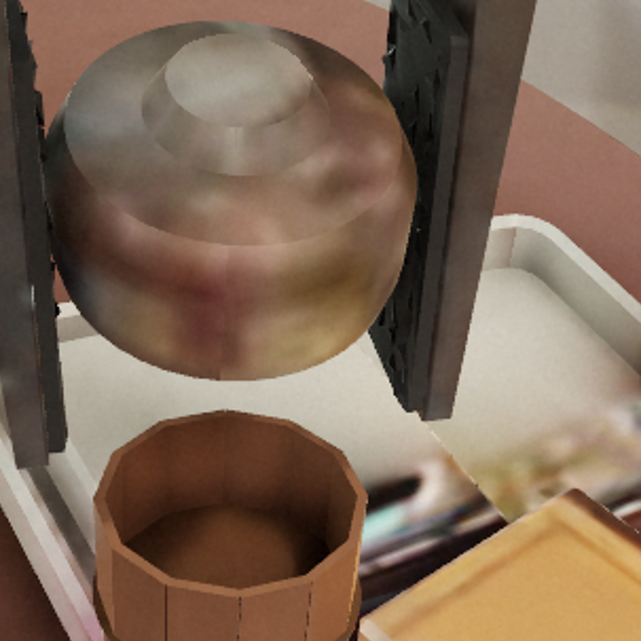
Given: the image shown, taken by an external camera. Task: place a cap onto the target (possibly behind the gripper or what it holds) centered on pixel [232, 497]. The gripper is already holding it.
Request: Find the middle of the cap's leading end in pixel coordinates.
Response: [227, 254]
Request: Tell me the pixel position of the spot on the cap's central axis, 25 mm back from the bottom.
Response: [238, 88]
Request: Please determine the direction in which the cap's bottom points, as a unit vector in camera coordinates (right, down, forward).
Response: [-0.12, 0.57, 0.81]
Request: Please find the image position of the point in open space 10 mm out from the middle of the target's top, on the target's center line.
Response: [235, 441]
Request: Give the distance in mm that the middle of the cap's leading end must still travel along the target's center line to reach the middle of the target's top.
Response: 33.5 mm
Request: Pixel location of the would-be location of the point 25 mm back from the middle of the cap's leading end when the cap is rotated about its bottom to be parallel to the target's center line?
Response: [234, 62]
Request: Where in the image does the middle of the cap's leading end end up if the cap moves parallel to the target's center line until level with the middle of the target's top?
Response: [219, 459]
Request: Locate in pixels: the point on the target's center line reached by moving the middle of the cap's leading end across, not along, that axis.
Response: [242, 291]
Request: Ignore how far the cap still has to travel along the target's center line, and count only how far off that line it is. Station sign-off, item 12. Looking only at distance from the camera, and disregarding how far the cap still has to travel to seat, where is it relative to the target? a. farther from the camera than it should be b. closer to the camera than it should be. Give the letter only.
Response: a
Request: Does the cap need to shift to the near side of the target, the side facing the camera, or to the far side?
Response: near
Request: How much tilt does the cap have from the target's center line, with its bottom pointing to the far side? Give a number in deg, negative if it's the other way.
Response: 11
